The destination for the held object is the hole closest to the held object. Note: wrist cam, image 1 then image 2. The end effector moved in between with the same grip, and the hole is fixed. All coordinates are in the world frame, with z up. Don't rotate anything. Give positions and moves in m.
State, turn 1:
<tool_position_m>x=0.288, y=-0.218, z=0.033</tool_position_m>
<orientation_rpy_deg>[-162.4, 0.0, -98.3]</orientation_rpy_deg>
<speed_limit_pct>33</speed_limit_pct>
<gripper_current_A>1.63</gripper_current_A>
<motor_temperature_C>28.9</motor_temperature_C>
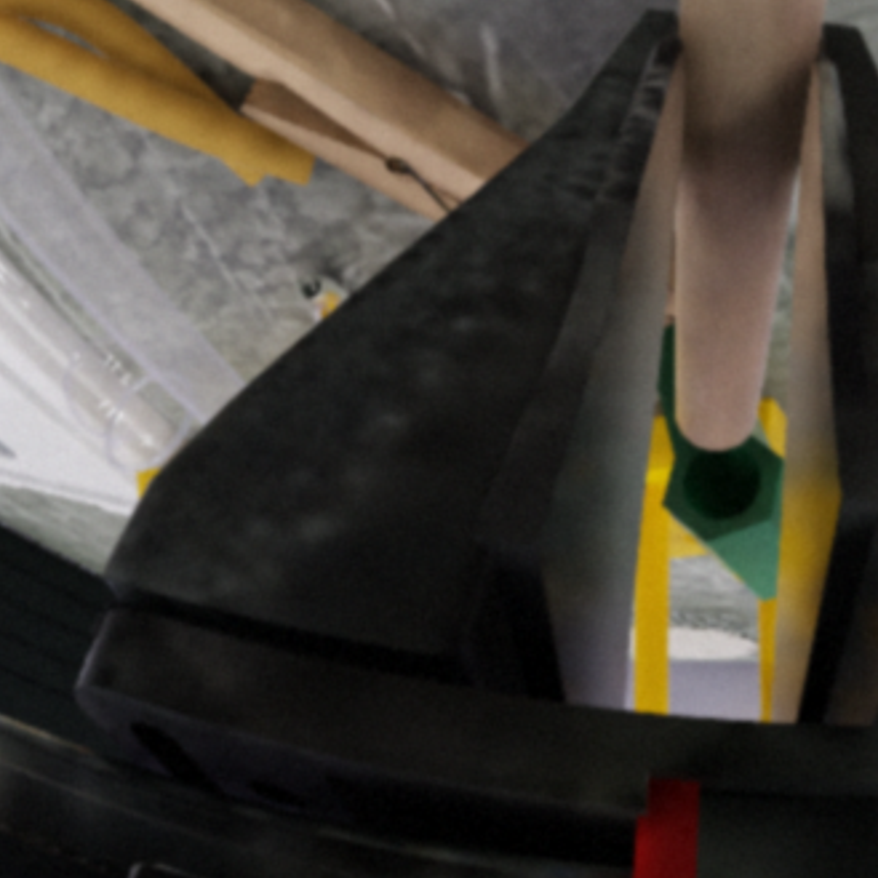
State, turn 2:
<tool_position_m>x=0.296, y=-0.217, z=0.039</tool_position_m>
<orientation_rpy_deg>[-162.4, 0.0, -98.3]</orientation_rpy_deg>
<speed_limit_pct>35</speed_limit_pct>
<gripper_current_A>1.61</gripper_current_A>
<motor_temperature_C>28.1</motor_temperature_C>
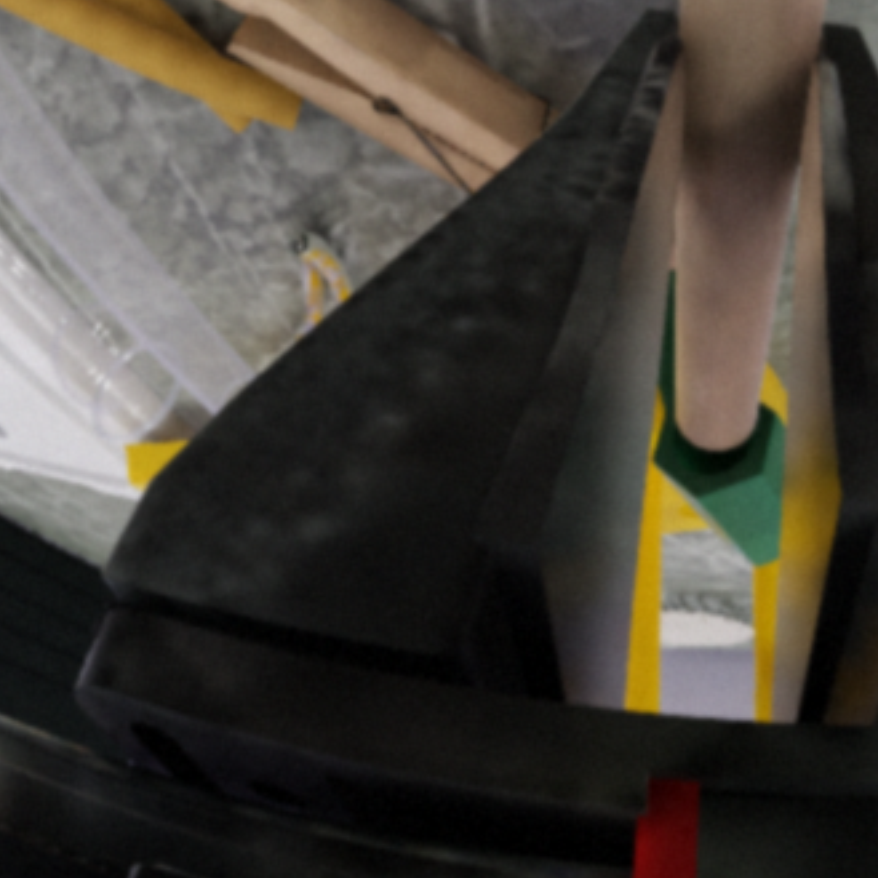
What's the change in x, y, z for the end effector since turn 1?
x=0.008, y=0.001, z=0.006

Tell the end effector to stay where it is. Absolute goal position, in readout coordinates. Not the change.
x=0.296, y=-0.217, z=0.039
